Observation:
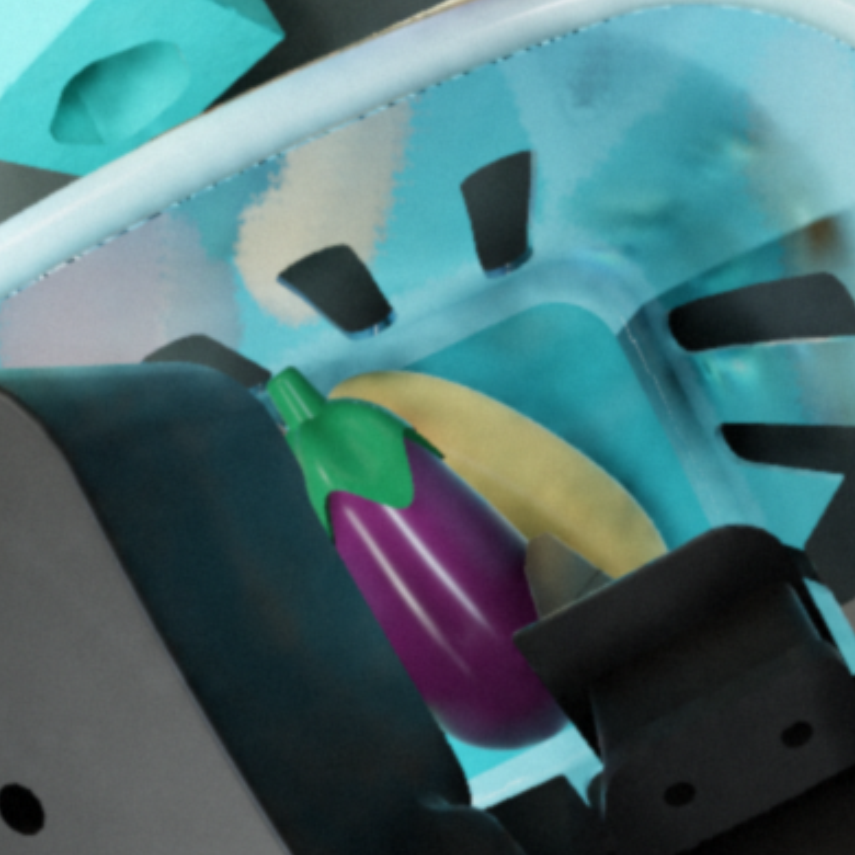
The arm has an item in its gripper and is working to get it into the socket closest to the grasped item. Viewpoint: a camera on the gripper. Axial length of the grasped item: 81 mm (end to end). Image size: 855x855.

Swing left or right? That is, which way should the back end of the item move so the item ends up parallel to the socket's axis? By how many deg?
left, 6 deg

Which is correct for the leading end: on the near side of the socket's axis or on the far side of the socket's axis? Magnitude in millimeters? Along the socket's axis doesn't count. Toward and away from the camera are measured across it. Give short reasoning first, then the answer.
Leading end at (277, 373), socket at (121, 96)
Gap along the axis ≈ 62.3 mm
Pushed straight in, it lands at (119, 96)
Its miss has a component of 1.2 px to the near side
Scale that way ≈ 2.79 px/mm
Offset = 1.2 / 2.79 = 0.4 mm
Answer: near side, 0.4 mm

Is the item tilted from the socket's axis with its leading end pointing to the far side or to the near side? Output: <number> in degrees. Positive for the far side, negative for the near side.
-18
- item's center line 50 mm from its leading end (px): (454, 600)
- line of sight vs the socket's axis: 58 deg
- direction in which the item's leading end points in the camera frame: [-0.59, -0.80, -0.12]
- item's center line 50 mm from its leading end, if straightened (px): (437, 631)
